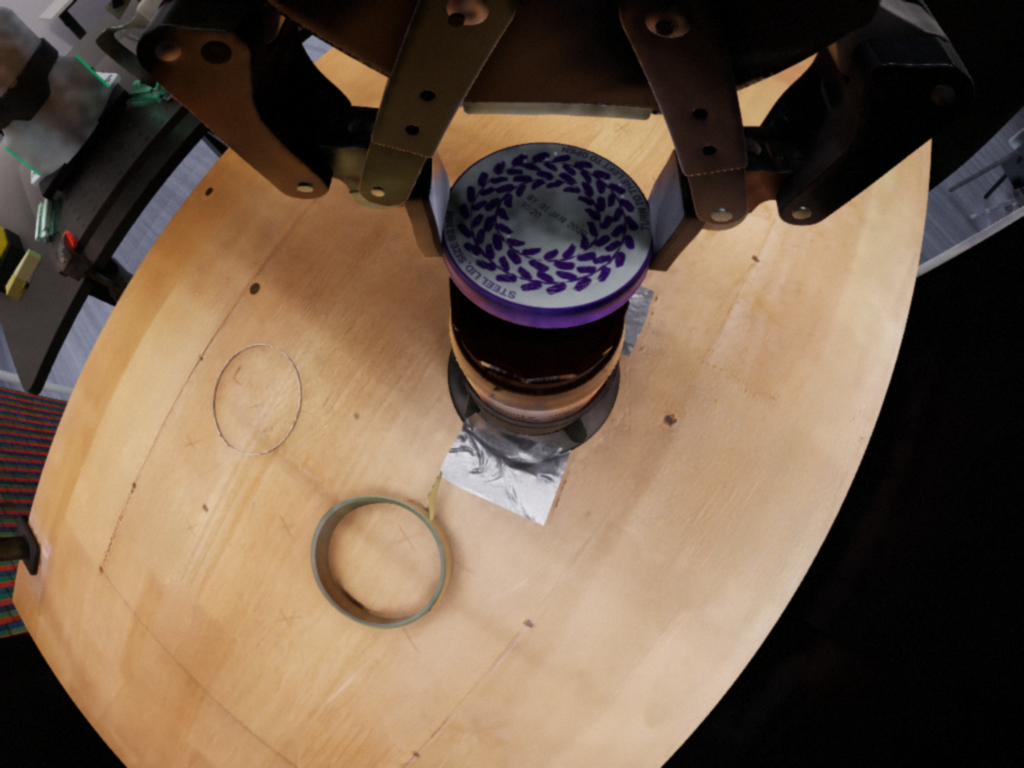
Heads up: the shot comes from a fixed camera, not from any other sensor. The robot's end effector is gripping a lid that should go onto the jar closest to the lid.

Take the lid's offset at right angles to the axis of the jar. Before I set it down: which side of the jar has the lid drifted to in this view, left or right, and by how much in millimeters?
Right, 1.6 millimeters
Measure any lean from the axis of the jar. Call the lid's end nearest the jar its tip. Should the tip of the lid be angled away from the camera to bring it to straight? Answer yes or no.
yes
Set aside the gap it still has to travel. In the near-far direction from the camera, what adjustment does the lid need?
Move it nearer the camera.
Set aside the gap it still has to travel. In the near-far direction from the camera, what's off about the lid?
It's too far from the camera.
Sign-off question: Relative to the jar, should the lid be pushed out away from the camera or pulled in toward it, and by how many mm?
In toward the camera, 14.8 mm
